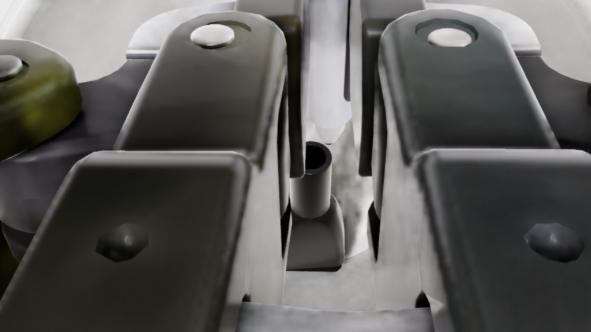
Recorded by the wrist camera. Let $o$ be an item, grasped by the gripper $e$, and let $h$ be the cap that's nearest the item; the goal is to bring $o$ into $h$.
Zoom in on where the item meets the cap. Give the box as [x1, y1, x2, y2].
[240, 0, 460, 220]
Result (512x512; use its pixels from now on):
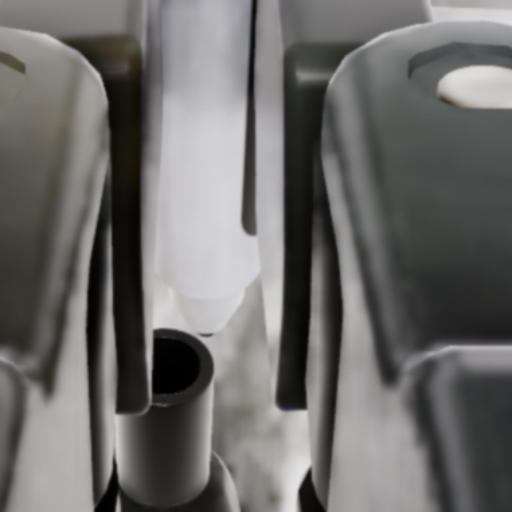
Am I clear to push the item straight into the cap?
No. Tilt the item's back end 12 degrees to the far side, pivoting on its leading end. Move the item 4.0 mm left and 3.0 mm to the far side. Then push it straight in.
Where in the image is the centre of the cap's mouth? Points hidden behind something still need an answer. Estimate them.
[164, 365]
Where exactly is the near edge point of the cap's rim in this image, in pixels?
[162, 394]
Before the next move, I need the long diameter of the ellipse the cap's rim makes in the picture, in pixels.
74
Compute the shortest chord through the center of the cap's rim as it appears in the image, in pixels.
57
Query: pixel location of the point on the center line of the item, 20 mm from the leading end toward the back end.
[208, 223]
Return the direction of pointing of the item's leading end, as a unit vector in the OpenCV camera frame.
[0.03, 0.44, 0.90]
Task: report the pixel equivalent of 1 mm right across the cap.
10.0
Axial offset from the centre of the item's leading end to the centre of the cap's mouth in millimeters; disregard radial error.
8.4 mm
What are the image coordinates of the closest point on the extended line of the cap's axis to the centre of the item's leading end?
[164, 310]
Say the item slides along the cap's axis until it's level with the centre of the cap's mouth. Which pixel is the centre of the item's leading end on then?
[203, 389]
